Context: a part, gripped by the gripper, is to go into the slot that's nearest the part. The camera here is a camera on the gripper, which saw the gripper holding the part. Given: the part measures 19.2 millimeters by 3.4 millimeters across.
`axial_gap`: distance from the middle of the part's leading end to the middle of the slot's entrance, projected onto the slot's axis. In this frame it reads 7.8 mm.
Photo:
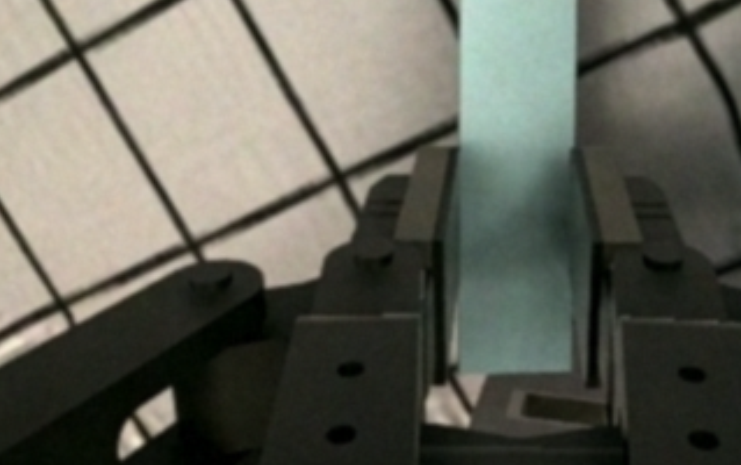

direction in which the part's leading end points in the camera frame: [-0.01, 1.00, 0.08]
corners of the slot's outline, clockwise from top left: (525, 392), (657, 409), (656, 434), (519, 416)
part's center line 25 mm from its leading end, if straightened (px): (518, 233)
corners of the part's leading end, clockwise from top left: (457, 367), (568, 364), (572, 371), (458, 374)
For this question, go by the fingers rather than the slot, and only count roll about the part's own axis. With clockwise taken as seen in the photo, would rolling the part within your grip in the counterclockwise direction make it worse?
Yes
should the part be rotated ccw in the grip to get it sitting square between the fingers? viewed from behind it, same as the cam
no
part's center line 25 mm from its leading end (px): (515, 223)
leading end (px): (514, 369)
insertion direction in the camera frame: [-0.02, 0.96, 0.28]
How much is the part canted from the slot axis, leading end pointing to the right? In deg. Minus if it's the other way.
+2
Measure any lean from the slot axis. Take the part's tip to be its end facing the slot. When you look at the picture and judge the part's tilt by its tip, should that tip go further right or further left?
The tip should go further left.
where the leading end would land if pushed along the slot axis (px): (513, 409)
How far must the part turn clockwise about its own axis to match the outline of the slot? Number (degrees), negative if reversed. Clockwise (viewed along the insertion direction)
+16
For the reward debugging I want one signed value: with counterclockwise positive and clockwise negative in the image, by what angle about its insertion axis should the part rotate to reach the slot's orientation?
-16°
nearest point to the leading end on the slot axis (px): (591, 373)
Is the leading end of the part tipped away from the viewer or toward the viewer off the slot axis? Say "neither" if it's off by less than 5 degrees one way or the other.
toward
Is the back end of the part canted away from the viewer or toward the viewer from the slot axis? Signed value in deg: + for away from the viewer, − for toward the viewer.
+12
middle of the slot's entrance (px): (588, 413)
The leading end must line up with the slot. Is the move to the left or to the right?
right
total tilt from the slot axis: 12 degrees
